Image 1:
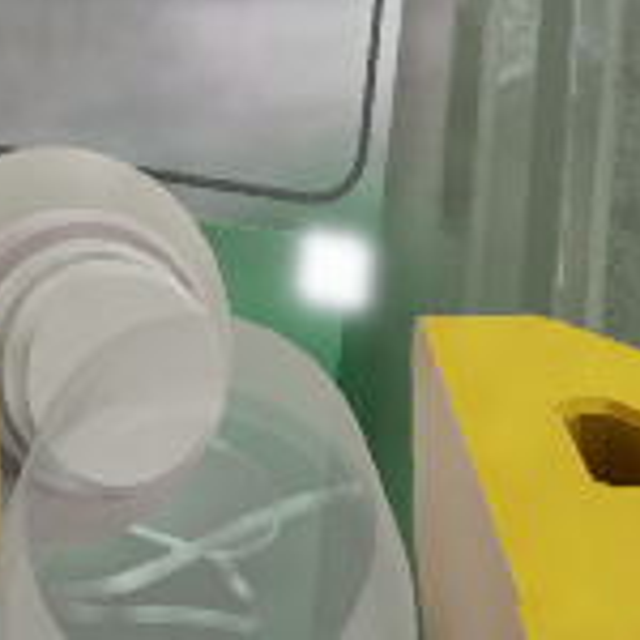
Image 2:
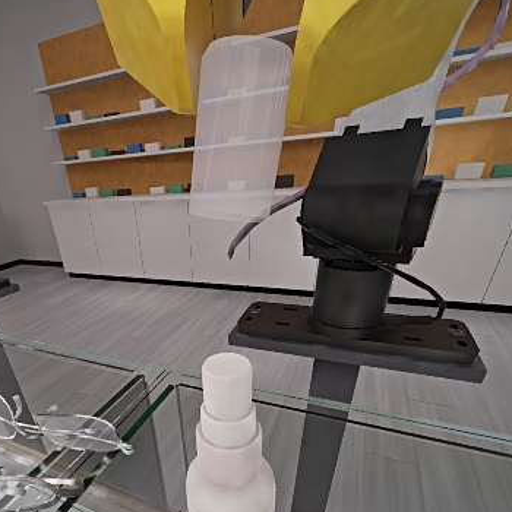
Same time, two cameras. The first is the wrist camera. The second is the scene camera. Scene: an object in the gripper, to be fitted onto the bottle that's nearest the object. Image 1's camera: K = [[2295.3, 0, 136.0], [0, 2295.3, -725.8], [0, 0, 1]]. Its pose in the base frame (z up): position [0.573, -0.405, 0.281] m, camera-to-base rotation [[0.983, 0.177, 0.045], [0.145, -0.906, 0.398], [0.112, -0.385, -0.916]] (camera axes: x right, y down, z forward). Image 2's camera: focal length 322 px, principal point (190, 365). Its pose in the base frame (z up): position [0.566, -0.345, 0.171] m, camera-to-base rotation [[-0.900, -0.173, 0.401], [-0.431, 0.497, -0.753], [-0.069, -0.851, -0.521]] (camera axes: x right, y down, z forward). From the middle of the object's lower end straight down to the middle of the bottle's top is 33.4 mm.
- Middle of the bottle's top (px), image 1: (121, 378)
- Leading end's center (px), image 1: (199, 506)
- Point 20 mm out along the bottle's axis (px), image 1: (161, 399)
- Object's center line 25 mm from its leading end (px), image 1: (198, 628)
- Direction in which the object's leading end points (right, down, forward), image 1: [0.03, 0.33, 0.94]
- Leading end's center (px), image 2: (228, 216)
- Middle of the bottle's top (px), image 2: (226, 363)
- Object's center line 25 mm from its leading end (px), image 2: (249, 52)
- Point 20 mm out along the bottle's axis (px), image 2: (226, 285)
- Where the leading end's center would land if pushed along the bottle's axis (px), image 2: (229, 356)
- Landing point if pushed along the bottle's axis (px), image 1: (123, 446)
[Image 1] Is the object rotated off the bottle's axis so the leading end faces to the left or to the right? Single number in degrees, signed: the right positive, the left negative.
+8
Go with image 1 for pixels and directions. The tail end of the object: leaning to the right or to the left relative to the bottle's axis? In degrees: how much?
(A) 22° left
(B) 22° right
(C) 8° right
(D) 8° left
D
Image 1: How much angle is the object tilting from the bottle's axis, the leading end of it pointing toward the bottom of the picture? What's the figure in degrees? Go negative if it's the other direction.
-3
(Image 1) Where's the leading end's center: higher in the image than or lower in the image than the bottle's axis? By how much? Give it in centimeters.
Lower, 0.37 cm
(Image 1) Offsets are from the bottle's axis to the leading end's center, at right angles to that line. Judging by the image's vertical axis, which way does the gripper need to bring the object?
Up
